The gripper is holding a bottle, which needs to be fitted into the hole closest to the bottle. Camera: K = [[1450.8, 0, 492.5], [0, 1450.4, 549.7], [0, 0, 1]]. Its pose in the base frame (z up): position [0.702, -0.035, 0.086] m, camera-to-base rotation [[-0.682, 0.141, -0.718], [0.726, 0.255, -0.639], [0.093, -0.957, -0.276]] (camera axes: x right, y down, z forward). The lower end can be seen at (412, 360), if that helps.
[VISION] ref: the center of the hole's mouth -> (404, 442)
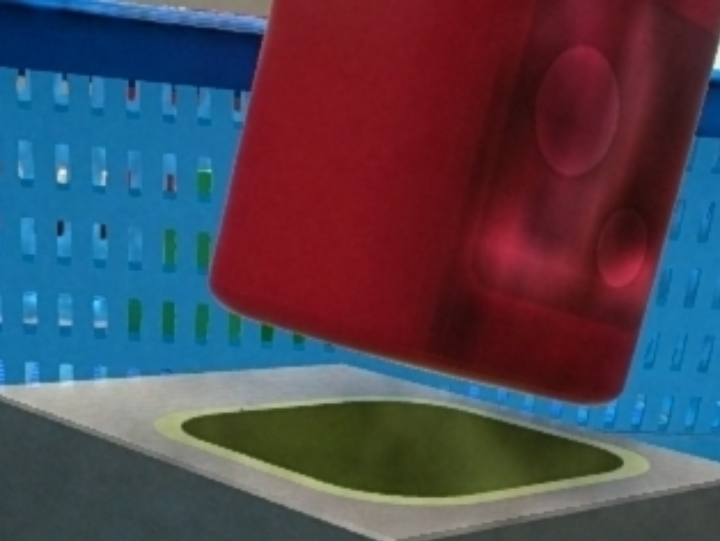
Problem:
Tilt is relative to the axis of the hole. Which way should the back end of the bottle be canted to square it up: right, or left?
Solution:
It should be canted left.
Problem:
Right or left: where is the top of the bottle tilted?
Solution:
right
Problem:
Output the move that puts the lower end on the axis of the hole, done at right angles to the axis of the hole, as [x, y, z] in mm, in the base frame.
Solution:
[3.7, 3.4, 0.0]
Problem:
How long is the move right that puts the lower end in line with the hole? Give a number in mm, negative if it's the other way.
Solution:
0
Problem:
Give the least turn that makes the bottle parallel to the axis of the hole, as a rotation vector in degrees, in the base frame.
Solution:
[2, 12, 0]
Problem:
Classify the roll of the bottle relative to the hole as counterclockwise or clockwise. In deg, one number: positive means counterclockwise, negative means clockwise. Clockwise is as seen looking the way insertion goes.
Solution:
0
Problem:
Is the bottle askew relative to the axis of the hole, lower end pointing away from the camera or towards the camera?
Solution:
Towards
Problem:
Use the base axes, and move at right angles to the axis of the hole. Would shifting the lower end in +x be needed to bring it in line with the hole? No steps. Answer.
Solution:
Yes
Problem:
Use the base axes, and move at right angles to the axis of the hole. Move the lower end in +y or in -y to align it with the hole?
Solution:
+y
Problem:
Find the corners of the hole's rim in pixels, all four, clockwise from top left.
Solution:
(142, 419), (410, 396), (661, 463), (396, 507)
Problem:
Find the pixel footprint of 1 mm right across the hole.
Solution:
5.8
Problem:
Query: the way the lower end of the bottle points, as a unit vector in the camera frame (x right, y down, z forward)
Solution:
[-0.25, 0.96, 0.14]
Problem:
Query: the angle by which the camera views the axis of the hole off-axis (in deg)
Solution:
78 deg
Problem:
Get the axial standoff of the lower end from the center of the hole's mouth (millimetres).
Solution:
13 mm
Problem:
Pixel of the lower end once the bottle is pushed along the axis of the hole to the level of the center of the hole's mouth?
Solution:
(406, 436)
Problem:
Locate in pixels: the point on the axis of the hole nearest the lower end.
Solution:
(410, 365)
